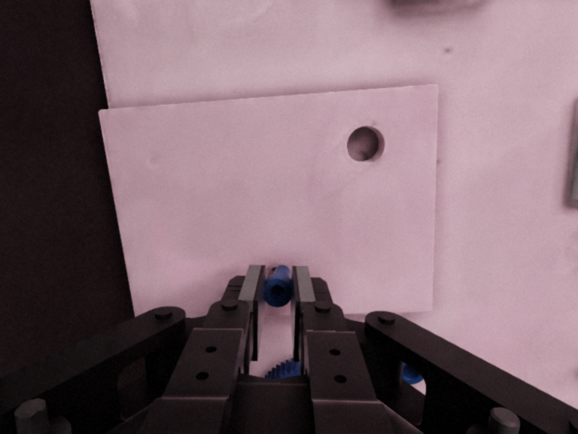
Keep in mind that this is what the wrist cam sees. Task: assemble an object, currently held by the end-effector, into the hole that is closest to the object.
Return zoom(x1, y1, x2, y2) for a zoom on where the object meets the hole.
zoom(230, 220, 330, 320)
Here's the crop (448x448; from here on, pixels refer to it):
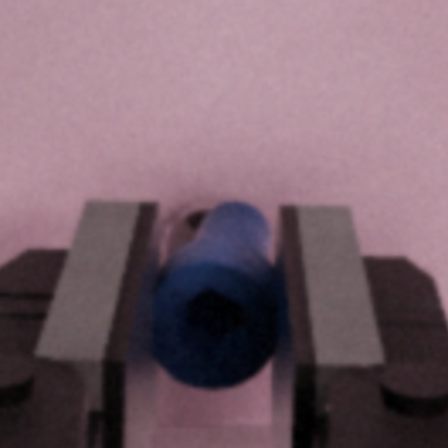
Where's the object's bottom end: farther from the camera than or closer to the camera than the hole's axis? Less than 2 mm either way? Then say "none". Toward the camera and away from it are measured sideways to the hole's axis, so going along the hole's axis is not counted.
Closer
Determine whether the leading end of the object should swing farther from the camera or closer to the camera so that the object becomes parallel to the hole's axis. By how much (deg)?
Closer, 4 degrees
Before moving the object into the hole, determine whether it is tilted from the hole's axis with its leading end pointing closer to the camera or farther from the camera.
Farther
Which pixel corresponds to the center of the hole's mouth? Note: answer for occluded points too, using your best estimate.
[207, 248]
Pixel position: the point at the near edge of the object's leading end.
[244, 201]
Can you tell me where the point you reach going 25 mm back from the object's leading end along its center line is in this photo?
[213, 320]
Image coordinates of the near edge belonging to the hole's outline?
[216, 212]
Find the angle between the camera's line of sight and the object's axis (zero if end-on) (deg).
19 degrees
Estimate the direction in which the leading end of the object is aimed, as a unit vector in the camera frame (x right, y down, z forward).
[0.06, -0.16, 0.98]
